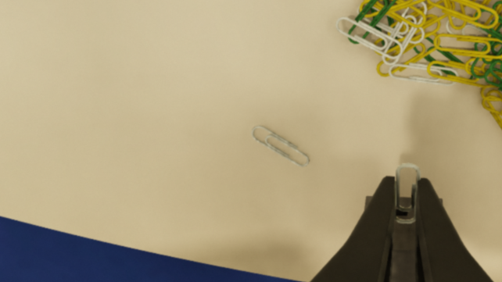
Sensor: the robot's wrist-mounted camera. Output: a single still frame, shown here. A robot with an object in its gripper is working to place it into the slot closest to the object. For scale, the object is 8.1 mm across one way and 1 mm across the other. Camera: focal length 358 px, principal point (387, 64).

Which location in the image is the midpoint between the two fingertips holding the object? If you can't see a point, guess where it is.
(405, 192)
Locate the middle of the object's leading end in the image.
(404, 222)
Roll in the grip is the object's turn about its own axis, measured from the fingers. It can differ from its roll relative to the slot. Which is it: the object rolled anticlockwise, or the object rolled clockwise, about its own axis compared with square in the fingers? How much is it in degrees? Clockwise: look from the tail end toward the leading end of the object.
1° clockwise
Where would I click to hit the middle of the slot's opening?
(393, 212)
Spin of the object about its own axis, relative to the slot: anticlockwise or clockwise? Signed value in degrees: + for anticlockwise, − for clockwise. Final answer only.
-2
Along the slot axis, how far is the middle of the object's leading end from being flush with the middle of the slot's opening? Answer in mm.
3.3 mm
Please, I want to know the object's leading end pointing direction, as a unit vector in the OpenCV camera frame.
[0.01, 0.81, 0.59]
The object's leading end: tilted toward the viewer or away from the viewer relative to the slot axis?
away
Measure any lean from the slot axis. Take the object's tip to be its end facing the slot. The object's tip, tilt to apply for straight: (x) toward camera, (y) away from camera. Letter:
x
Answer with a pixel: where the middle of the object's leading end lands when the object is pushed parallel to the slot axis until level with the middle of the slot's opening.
(404, 229)
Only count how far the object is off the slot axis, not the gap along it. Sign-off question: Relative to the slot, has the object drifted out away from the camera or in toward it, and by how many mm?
In toward the camera, 6.4 mm
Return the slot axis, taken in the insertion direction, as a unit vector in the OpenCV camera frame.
[0.01, 0.86, 0.51]
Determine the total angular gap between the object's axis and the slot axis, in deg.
6
